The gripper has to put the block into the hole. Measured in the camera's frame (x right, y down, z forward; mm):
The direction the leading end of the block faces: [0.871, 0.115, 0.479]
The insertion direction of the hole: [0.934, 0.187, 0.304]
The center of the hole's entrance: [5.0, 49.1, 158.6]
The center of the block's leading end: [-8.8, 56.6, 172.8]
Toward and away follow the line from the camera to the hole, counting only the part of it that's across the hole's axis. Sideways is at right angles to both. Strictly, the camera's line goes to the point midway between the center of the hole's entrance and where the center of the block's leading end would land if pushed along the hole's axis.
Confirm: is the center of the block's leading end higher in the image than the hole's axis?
no

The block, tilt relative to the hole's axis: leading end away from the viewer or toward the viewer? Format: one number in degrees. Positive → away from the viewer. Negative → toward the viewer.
9

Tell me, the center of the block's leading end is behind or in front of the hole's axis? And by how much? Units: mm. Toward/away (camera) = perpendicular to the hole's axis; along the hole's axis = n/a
behind, 19.5 mm

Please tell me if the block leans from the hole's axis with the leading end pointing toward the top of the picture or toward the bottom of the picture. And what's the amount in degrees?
up, 7 degrees
